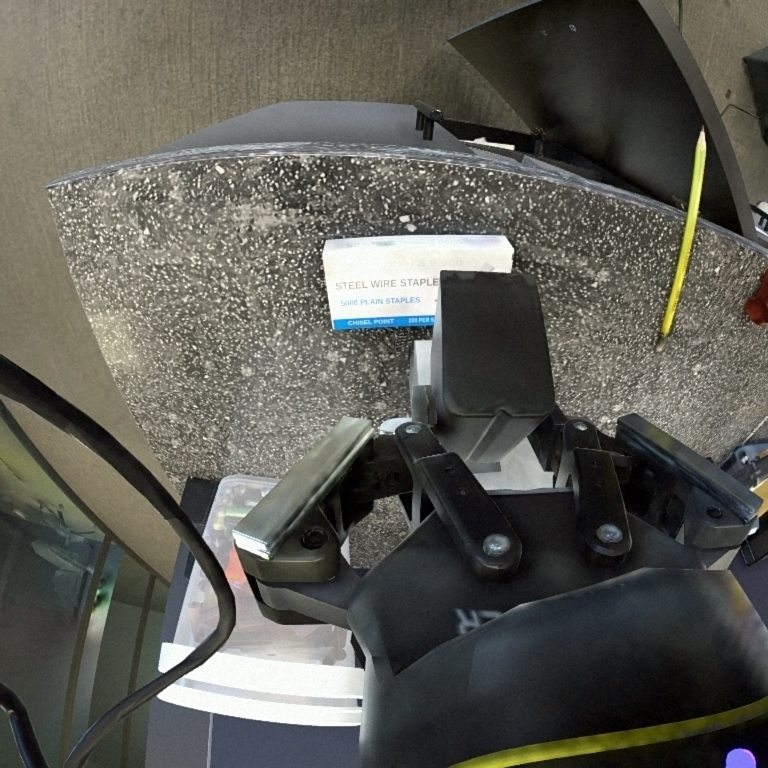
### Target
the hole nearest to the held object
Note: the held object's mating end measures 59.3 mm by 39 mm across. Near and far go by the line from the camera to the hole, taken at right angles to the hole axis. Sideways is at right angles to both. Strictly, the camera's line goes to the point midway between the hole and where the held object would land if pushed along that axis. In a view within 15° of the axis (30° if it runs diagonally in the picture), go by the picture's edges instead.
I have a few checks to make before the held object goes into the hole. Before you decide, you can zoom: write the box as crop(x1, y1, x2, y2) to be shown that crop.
crop(260, 240, 590, 570)
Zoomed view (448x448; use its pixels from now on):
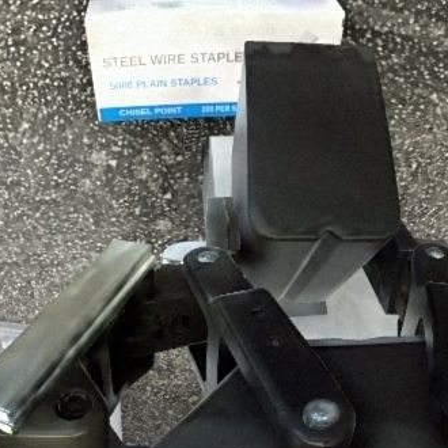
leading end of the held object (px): [282, 226]
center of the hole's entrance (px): [291, 247]
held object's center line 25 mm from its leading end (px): [293, 201]
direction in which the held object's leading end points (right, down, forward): [0.05, 0.39, 0.92]
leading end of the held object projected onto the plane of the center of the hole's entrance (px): [275, 249]
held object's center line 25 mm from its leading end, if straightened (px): [292, 191]
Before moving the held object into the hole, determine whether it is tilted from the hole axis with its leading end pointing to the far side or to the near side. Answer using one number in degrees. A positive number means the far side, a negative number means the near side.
8
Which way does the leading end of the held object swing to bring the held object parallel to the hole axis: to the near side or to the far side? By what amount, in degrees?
8° to the near side
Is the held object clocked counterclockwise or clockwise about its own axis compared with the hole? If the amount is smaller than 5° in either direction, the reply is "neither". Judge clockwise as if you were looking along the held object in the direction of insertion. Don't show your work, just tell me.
neither
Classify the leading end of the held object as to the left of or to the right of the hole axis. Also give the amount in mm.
6.2 mm left
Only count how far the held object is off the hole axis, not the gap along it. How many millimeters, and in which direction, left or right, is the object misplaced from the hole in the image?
6.2 mm, left
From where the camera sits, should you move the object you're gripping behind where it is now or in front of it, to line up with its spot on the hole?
Behind
